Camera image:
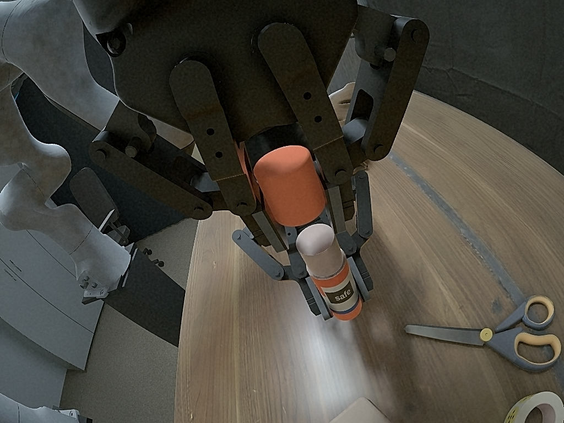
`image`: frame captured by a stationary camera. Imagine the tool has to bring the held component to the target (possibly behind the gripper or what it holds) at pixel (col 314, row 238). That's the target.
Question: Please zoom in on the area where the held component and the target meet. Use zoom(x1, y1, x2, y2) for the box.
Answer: zoom(200, 120, 360, 280)
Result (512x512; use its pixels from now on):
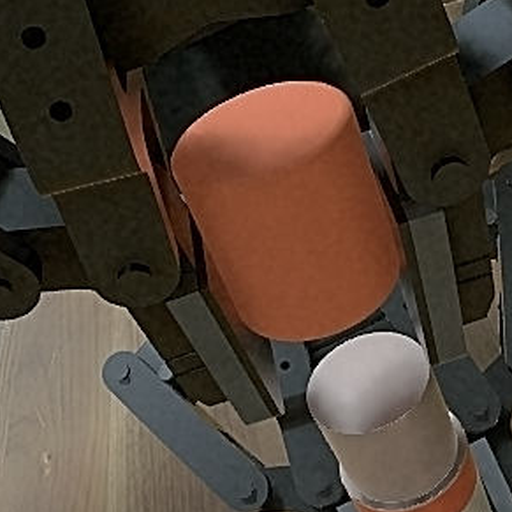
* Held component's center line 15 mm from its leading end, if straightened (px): [281, 206]
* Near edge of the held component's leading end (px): [341, 331]
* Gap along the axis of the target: 27.8 mm
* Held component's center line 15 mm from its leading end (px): [287, 204]
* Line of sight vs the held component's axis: 51°
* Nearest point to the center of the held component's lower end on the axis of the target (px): [314, 270]
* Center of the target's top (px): [366, 380]
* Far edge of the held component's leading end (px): [295, 234]
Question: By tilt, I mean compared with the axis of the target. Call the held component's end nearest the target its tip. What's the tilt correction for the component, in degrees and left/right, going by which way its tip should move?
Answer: 4° right
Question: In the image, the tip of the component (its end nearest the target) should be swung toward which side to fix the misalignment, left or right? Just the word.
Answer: right
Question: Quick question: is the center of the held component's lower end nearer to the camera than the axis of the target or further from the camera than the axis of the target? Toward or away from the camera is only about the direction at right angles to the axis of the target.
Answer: Nearer
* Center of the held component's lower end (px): [316, 279]
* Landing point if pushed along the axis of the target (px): [369, 388]
